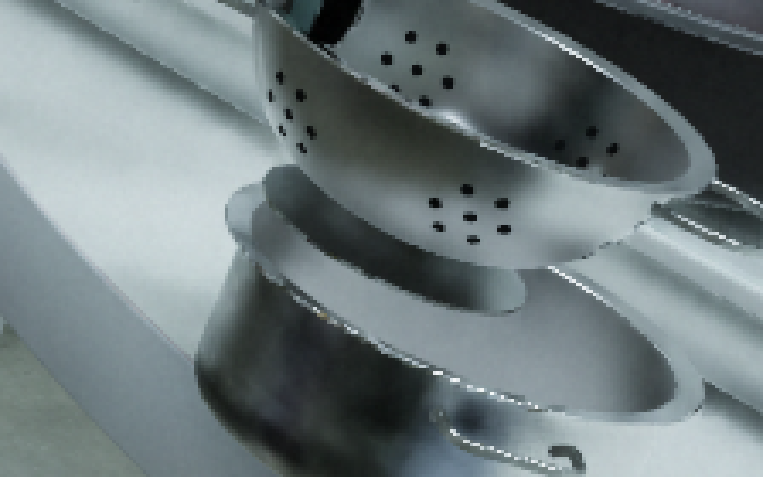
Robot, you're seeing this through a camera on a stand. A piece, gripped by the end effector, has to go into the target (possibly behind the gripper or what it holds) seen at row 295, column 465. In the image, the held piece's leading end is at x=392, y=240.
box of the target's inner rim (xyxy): [249, 190, 679, 410]
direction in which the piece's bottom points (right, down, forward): [-0.38, 0.86, 0.33]
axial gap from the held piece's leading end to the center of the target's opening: 5 mm
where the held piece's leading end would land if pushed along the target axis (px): x=383, y=262

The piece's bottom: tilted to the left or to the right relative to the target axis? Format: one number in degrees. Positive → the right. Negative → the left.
-3

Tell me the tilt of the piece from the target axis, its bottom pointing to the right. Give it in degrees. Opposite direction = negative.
-3
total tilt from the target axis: 3°
